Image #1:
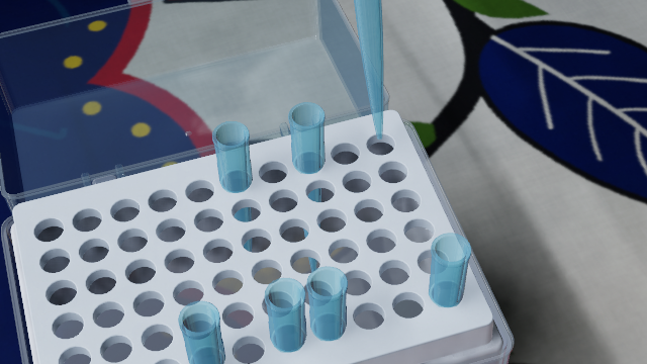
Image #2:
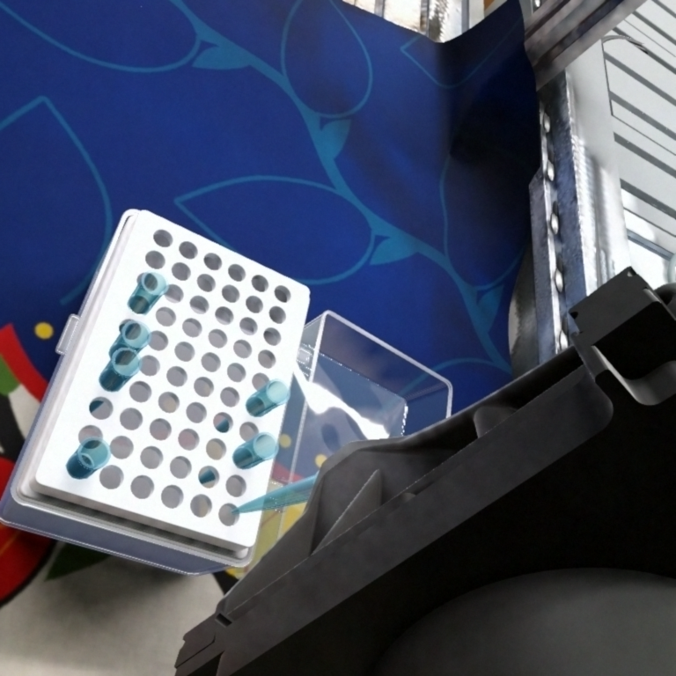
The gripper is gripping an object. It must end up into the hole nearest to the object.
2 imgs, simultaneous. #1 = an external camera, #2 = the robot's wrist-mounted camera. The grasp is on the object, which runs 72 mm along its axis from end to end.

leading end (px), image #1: [379, 137]
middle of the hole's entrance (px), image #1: [381, 144]
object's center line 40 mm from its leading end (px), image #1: [369, 22]
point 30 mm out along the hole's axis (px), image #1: [380, 69]
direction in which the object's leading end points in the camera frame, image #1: [0.10, 0.72, 0.69]
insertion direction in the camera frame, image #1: [0.04, 0.63, 0.78]
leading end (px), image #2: [232, 512]
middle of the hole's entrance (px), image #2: [229, 514]
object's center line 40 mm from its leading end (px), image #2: [300, 491]
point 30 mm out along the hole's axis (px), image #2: [266, 498]
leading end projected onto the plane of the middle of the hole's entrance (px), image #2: [229, 513]
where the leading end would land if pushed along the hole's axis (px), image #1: [379, 144]
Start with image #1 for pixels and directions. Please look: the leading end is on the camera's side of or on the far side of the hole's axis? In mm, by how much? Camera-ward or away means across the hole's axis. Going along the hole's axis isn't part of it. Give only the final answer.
camera's side, 0.2 mm
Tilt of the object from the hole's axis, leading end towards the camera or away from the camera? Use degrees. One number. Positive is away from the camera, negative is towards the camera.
-7
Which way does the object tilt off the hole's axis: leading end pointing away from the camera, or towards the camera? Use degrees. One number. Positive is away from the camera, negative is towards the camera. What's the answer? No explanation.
-7
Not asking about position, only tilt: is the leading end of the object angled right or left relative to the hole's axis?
right
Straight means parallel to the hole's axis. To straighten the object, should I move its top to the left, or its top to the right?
Top to the right
